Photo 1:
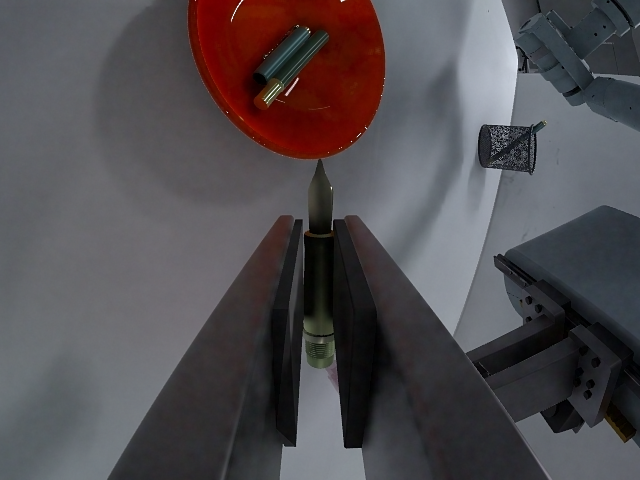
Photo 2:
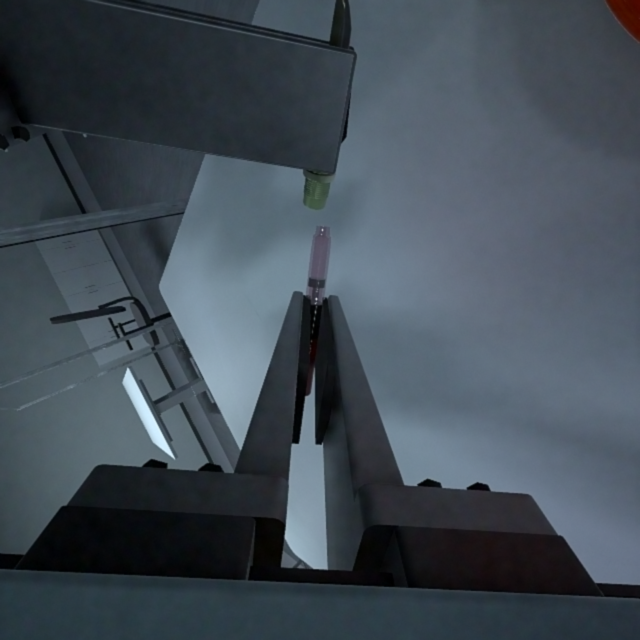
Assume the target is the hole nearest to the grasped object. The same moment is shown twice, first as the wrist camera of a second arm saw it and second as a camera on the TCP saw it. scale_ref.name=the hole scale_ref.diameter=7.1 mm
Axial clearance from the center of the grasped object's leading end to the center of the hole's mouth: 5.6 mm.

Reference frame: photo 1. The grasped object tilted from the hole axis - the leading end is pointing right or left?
Left

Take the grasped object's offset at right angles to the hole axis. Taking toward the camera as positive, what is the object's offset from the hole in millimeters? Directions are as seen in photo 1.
-5 mm

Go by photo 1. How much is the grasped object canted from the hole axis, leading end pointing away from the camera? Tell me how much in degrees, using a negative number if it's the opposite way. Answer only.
-4

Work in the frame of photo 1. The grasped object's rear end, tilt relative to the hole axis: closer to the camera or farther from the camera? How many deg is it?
4° farther

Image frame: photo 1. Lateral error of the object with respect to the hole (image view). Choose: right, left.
Right

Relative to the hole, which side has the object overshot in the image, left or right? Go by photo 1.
Right

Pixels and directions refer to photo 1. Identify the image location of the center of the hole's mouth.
(320, 361)

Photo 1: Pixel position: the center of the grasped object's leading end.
(332, 365)

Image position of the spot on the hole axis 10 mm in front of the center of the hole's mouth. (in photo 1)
(320, 384)

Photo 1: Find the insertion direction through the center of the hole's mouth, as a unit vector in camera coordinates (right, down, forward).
[0.00, -0.96, -0.28]

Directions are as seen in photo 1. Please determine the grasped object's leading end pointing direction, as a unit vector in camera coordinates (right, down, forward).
[-0.44, -0.84, -0.30]

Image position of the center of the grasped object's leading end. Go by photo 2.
(323, 226)

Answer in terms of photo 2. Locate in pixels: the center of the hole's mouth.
(314, 204)

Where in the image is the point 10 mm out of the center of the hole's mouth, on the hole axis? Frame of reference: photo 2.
(310, 229)

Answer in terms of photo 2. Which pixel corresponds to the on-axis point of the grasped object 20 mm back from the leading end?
(317, 278)

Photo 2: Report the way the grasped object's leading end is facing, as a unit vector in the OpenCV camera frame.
[0.12, -0.95, -0.29]

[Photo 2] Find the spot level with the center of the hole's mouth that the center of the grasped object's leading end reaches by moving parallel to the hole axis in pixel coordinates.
(326, 212)

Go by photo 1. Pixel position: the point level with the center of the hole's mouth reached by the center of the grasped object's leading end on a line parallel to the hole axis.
(333, 352)

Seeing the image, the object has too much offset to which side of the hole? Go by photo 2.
The right

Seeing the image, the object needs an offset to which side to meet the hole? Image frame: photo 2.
The left
